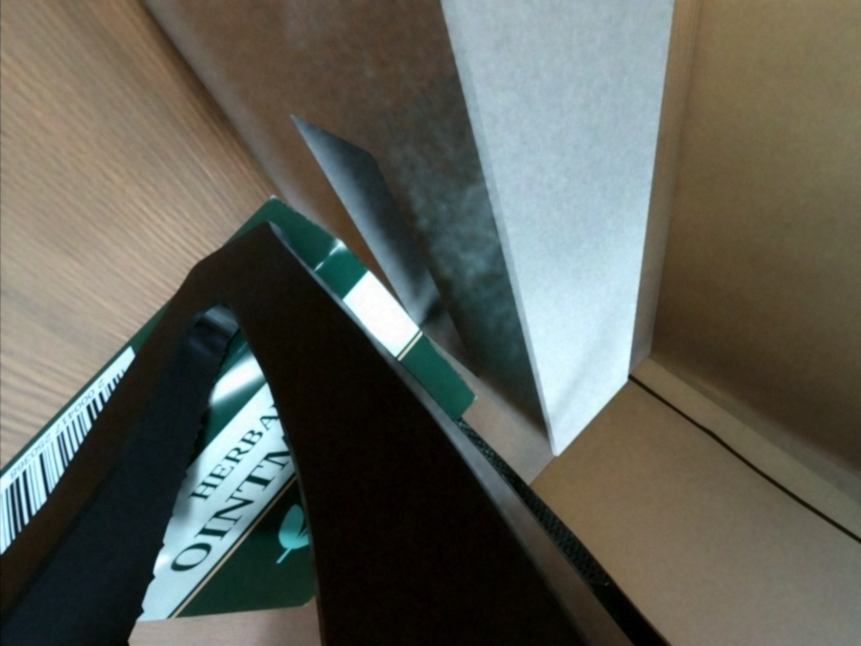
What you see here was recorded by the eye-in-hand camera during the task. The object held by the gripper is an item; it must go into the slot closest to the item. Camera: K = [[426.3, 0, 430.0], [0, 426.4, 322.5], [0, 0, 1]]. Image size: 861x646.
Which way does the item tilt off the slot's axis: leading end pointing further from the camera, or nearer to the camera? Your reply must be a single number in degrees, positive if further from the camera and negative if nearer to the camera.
-3
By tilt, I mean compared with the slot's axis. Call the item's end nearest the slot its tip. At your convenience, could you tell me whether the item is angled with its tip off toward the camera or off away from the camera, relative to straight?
Toward
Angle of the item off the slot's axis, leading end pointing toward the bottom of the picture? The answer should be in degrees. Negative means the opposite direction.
-7
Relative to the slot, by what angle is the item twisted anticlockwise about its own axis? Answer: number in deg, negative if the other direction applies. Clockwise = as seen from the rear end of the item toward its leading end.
0
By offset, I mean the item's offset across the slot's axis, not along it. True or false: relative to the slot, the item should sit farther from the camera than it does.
True
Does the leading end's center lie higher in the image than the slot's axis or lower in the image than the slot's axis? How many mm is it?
6.0 mm lower
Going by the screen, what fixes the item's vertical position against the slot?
Bring it higher
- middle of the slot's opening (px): [403, 272]
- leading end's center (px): [398, 314]
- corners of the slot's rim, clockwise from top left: [288, 112], [373, 154], [480, 380], [416, 326]
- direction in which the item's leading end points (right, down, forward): [0.65, -0.75, 0.13]
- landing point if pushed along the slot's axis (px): [424, 291]
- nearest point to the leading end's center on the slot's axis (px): [378, 294]
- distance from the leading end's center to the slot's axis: 6.7 mm
